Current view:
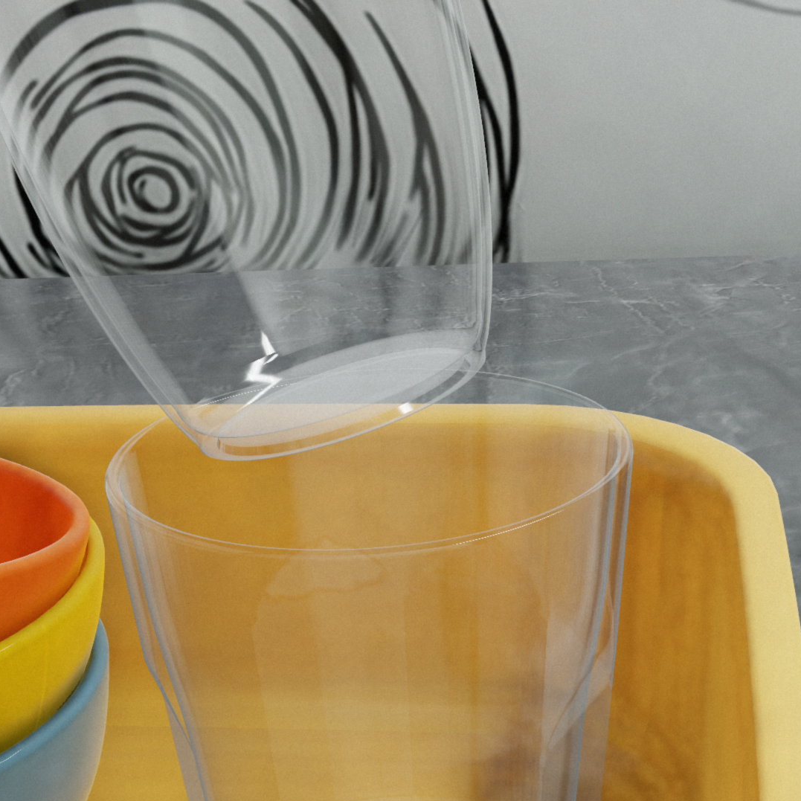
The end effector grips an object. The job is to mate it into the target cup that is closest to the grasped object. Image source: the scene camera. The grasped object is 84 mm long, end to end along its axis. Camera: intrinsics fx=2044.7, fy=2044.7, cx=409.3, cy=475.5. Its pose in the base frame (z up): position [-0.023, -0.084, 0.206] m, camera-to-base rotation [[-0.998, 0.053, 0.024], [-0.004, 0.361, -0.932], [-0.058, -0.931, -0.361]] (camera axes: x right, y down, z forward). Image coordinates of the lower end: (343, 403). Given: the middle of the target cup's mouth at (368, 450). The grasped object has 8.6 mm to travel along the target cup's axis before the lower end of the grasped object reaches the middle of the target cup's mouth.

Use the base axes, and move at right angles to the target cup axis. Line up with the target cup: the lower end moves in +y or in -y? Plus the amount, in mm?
-y, 1.6 mm
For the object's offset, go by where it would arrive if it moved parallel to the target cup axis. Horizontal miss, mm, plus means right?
-3.4 mm
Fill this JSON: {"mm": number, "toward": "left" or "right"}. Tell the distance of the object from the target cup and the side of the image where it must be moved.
{"mm": 3.4, "toward": "right"}
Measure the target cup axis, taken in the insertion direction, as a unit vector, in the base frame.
[0.00, 0.00, -1.00]
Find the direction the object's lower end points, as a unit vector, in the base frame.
[-0.25, 0.07, -0.97]
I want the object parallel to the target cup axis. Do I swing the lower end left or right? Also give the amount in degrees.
left, 14.0°
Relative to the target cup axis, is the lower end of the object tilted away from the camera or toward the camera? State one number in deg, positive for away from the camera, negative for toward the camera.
-5.1
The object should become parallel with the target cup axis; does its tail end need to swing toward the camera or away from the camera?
toward
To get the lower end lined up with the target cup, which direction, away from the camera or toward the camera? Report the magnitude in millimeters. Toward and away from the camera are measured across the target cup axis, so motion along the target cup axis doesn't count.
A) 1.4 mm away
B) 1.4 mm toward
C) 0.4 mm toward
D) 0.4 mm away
A
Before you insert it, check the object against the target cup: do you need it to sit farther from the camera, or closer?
Farther
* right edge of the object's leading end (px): (487, 357)
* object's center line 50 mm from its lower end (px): (239, 94)
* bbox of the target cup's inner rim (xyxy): [118, 372, 614, 549]
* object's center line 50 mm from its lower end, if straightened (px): (319, 82)
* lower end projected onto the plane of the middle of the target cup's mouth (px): (347, 454)
